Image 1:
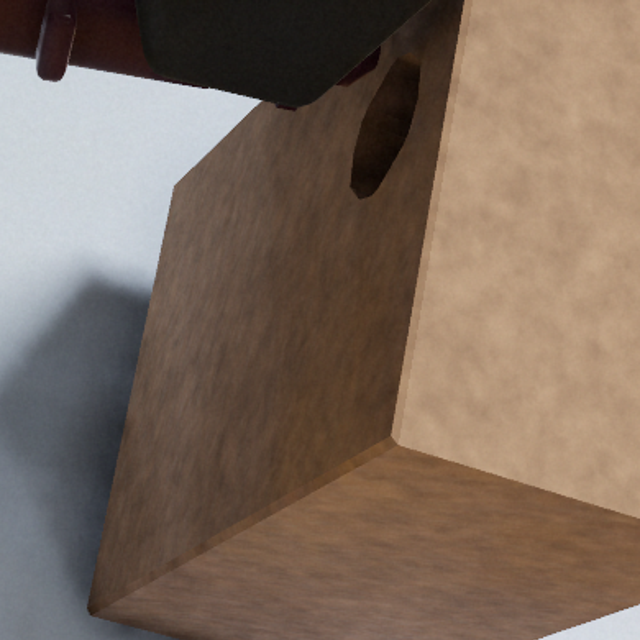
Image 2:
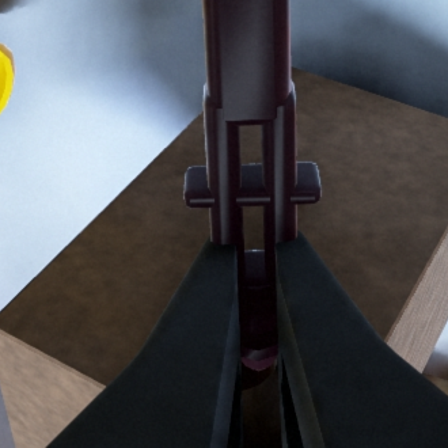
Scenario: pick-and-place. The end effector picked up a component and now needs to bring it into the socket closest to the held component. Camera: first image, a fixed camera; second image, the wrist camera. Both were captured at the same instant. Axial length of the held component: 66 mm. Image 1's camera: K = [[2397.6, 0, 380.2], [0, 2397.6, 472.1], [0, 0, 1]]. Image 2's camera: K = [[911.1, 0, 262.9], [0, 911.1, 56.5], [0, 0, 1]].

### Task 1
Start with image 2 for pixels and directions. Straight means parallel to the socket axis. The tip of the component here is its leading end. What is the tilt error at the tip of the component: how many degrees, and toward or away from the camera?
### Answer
10.0° toward the camera
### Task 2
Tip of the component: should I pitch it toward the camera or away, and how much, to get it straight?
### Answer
Away, 10.0°
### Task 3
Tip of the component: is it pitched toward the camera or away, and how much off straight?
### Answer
Toward, 10.0°
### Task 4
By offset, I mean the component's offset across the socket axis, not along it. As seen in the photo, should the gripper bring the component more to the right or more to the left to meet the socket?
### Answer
It should bring it more to the left.
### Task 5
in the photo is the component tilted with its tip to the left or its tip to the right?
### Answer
right
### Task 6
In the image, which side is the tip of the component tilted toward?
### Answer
Right
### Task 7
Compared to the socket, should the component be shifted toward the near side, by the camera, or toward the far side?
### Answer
Toward the far side, 4.1 mm.
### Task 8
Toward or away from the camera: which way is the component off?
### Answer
Toward the camera
